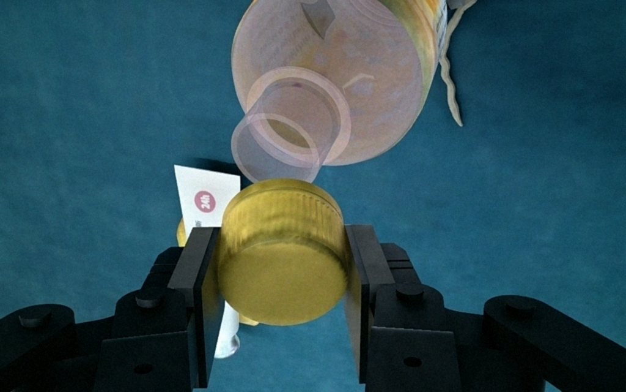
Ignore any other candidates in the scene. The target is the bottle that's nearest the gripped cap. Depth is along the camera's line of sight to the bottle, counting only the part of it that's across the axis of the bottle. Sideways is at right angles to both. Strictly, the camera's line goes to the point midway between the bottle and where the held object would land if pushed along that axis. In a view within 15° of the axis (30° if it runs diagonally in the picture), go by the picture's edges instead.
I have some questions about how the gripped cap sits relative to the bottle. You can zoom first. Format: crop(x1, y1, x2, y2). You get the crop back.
crop(160, 40, 410, 290)
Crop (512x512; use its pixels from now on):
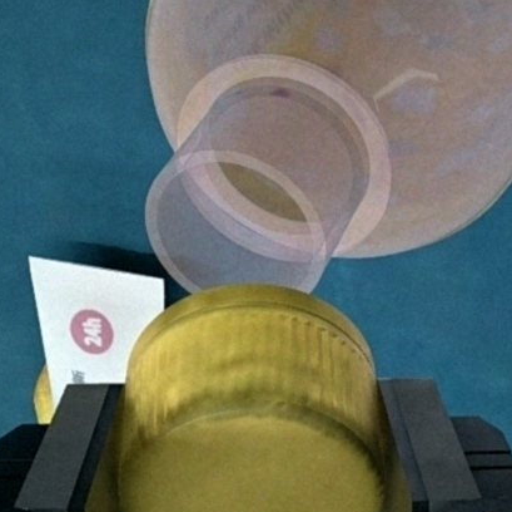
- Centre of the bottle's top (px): (233, 236)
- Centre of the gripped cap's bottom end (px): (251, 382)
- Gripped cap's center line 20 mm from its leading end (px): (252, 501)
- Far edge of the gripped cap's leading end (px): (203, 465)
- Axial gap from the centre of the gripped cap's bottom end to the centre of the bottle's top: 18 mm
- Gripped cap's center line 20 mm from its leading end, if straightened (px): (189, 491)
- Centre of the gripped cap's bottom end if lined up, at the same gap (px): (180, 314)
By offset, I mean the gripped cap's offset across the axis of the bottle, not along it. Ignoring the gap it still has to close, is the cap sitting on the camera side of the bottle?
No
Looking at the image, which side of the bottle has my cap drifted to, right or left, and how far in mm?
Right, 12 mm
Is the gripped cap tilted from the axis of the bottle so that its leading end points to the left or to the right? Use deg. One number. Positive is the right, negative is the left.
-19
